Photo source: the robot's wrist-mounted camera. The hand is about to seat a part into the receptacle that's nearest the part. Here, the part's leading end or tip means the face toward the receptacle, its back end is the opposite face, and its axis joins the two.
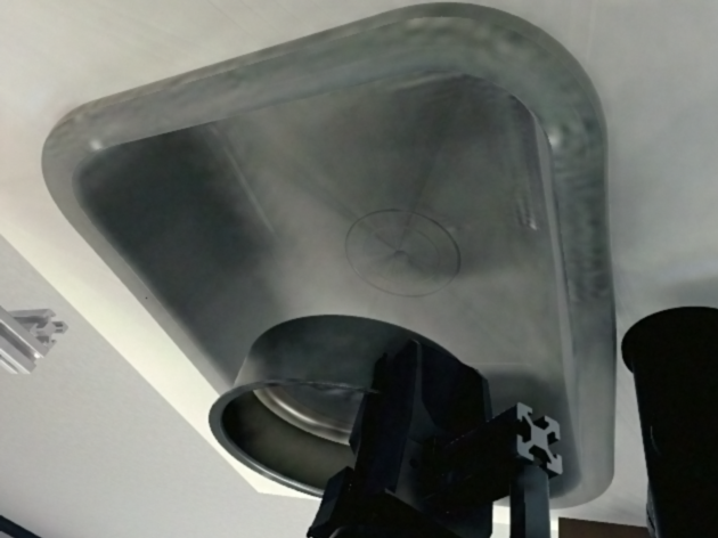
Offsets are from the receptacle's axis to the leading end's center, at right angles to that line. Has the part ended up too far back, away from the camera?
No
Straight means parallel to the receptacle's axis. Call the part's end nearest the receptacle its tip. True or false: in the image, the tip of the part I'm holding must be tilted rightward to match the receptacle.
True
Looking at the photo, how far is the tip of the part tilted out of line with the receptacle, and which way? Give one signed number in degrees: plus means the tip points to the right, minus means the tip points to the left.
-4°
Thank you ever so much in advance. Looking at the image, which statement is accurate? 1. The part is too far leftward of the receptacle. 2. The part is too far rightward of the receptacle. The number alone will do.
2
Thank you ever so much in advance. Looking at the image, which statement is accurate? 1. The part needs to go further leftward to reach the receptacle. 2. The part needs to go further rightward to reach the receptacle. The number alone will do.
1
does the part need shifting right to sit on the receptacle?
no
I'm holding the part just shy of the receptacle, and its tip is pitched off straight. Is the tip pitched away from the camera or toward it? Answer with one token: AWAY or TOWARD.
TOWARD
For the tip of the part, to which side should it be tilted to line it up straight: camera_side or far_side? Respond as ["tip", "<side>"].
["tip", "far_side"]
